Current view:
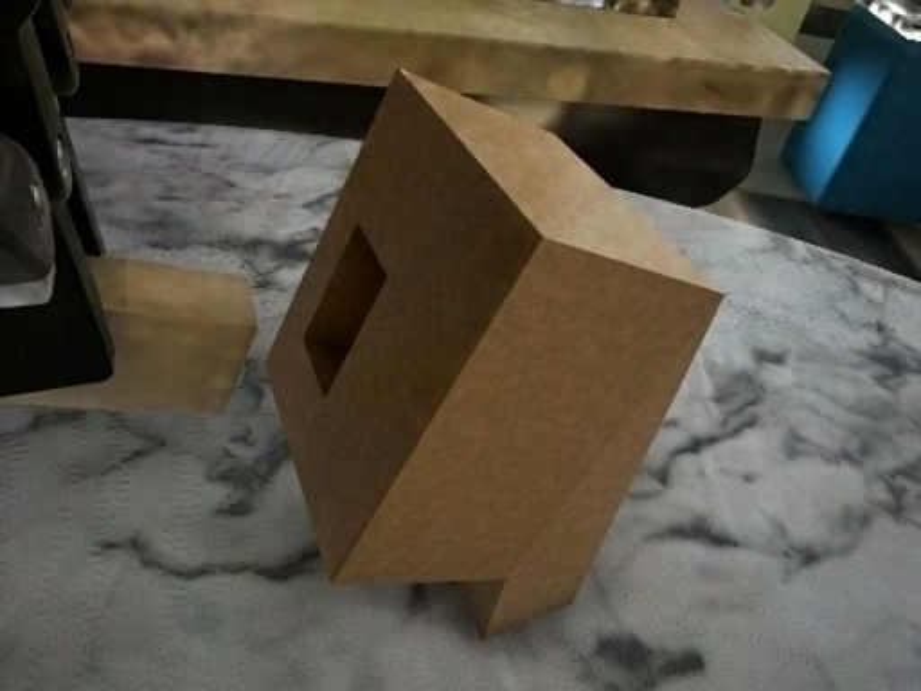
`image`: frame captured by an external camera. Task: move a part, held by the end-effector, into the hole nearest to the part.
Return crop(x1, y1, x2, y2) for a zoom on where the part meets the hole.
crop(0, 100, 410, 510)
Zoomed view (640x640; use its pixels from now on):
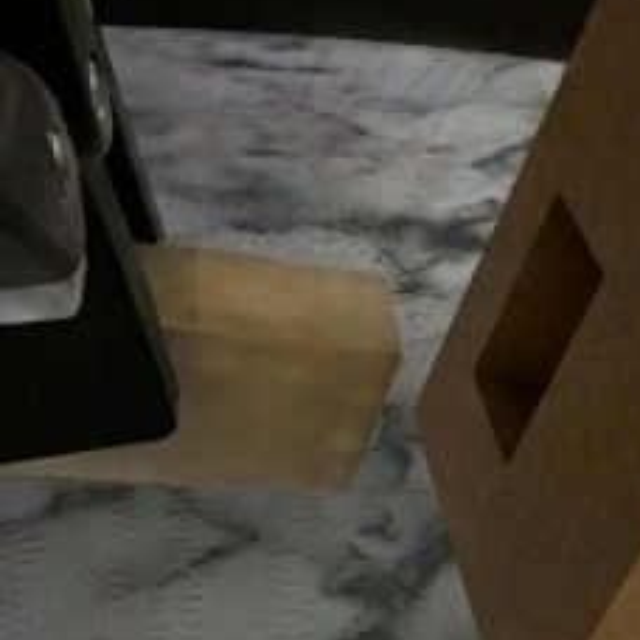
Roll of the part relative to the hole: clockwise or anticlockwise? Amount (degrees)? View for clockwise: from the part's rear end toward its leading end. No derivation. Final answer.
7° clockwise
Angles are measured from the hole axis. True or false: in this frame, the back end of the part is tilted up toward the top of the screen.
False
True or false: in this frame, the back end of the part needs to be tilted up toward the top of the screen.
True
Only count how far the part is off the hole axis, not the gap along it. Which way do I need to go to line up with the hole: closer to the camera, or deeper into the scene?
Closer to the camera.
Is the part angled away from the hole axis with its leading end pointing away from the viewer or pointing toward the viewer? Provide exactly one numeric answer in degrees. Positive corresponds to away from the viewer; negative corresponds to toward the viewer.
-4
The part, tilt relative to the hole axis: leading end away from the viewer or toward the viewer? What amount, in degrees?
4° toward
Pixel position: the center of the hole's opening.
(532, 328)
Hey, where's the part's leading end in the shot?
(369, 386)
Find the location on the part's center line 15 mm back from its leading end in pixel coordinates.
(243, 373)
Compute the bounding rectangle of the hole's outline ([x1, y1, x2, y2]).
[472, 189, 604, 467]
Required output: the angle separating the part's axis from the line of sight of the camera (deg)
75
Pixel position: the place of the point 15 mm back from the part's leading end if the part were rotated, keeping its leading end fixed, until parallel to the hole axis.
(246, 367)
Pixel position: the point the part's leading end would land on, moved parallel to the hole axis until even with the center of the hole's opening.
(479, 403)
